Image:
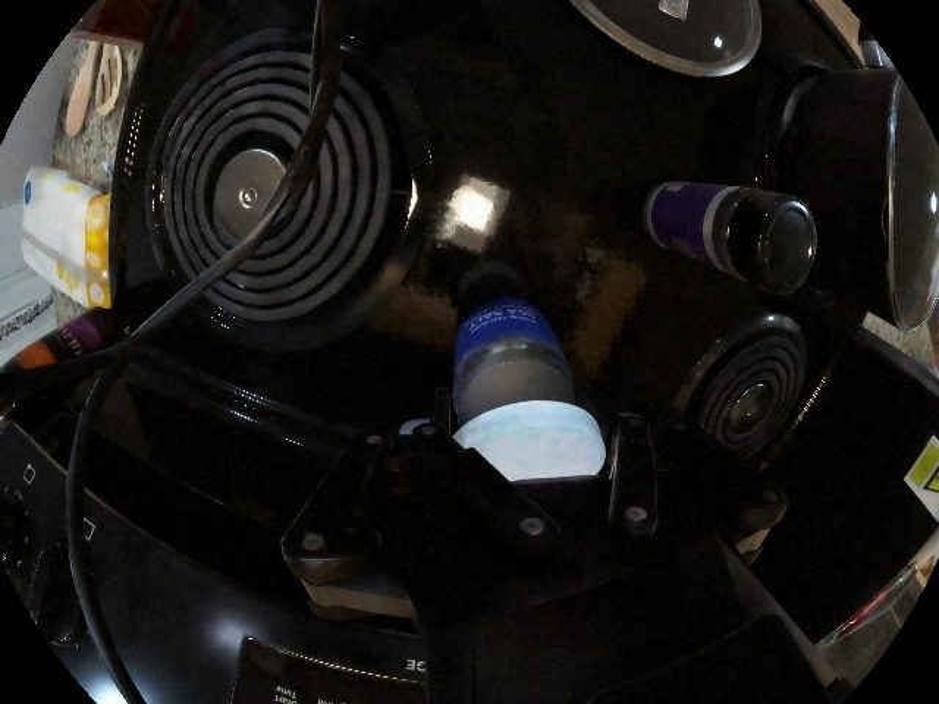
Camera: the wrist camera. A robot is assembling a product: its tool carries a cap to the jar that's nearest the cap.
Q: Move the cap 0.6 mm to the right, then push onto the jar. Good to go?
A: Not yet. Swing the cap's tail end 13° toward the viewer, pivoting on its leading end. Then make that move, and push it straight on.
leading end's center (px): (524, 452)
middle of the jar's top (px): (517, 414)
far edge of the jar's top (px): (526, 456)
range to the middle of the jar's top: 17.2 cm
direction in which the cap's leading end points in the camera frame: [-0.05, -0.64, 0.77]
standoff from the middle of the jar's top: 27.0 mm
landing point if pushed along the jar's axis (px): (516, 414)
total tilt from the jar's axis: 13°
